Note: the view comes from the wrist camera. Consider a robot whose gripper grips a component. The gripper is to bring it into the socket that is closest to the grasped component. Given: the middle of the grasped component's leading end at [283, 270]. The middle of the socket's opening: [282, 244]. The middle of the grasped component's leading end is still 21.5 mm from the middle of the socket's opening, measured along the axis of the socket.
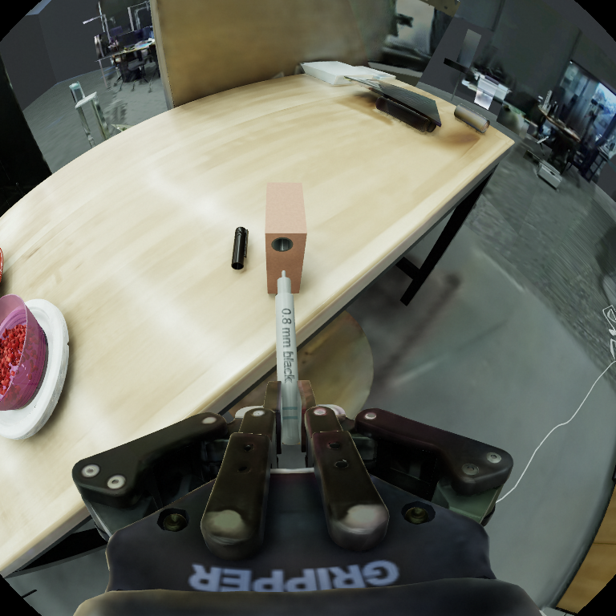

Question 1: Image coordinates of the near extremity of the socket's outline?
[282, 238]

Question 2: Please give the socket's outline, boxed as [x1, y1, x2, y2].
[273, 238, 291, 250]

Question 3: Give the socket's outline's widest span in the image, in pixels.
18 px

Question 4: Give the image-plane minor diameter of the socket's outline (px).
12 px

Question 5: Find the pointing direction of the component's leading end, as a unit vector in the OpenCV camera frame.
[-0.07, -0.88, 0.47]

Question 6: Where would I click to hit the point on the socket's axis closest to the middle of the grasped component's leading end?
[282, 268]

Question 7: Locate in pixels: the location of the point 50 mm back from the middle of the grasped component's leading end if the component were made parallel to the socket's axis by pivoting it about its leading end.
[286, 340]

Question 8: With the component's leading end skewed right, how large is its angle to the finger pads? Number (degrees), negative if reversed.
-1

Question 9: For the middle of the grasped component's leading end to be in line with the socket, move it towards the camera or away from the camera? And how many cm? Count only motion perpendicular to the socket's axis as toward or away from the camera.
Towards, 0.2 cm

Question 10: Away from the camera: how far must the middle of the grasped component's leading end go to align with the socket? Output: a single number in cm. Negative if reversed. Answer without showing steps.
-0.2
